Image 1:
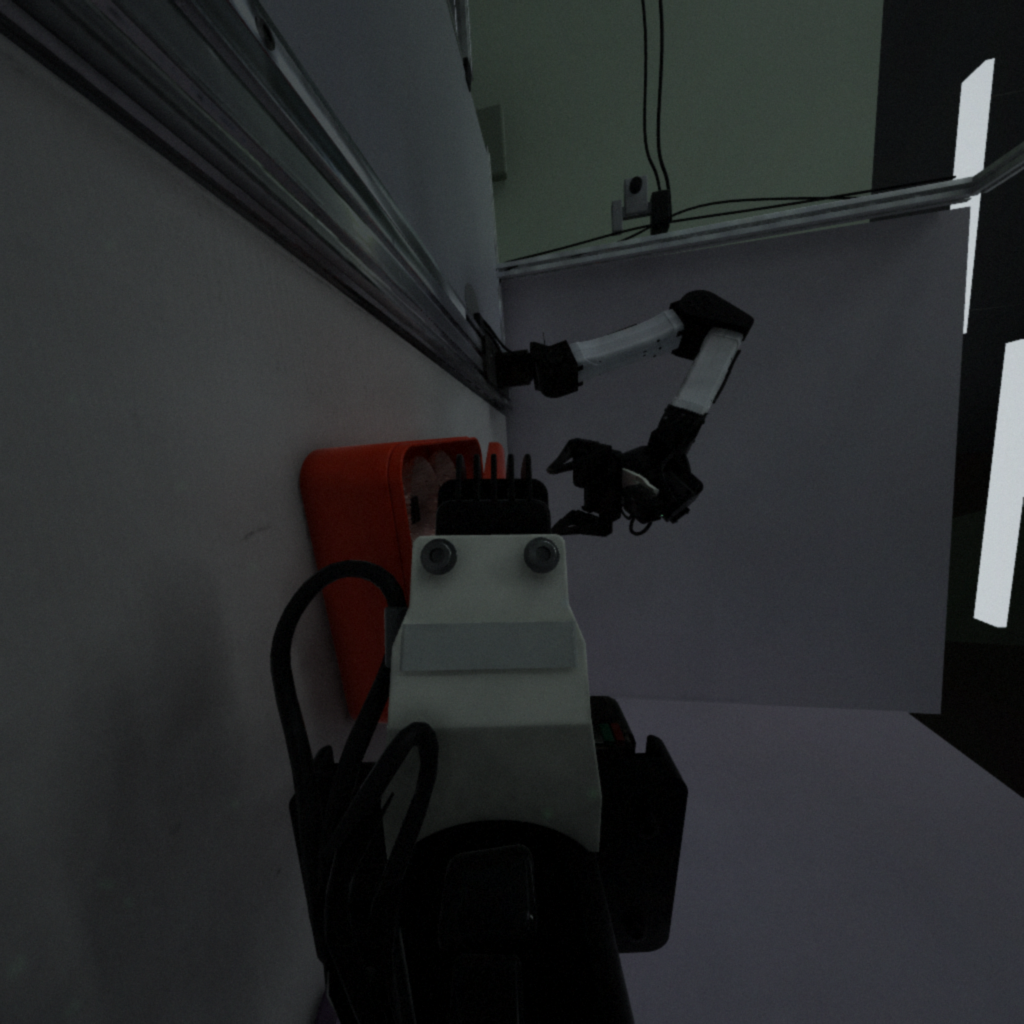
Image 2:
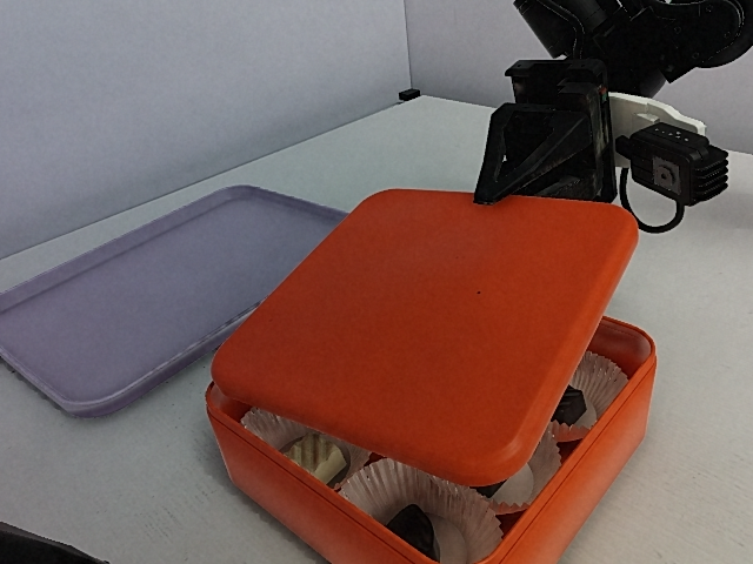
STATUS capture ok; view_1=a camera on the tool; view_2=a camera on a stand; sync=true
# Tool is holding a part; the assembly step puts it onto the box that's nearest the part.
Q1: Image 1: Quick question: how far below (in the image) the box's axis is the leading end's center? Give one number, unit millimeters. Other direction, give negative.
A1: 21.4
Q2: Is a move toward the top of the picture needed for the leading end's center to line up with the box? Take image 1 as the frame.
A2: yes
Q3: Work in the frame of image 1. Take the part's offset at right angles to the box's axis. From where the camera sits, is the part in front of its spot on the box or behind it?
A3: in front
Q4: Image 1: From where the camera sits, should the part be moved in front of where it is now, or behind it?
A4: behind
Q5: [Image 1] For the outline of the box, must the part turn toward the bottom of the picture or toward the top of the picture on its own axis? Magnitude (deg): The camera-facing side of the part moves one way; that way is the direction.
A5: up, 7.6°
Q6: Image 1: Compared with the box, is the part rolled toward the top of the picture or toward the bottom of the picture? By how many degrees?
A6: down, 7.6°
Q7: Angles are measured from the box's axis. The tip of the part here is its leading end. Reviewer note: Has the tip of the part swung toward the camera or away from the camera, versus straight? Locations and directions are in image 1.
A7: The tip has swung 11.5° toward the camera.
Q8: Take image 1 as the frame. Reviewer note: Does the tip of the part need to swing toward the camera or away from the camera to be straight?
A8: The tip needs to swing 11.5° away from the camera.
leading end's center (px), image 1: (489, 579)
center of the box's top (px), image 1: (464, 553)
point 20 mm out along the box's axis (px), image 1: (488, 552)
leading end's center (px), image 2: (423, 302)
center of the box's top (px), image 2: (426, 364)
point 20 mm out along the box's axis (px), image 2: (424, 335)
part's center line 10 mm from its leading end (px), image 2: (419, 288)
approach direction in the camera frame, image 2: [0.12, 0.84, 0.53]
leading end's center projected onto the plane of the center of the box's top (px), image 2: (427, 336)
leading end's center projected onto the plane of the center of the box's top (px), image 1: (459, 580)
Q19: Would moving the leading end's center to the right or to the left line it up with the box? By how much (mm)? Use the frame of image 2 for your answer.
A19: left, 1.6 mm
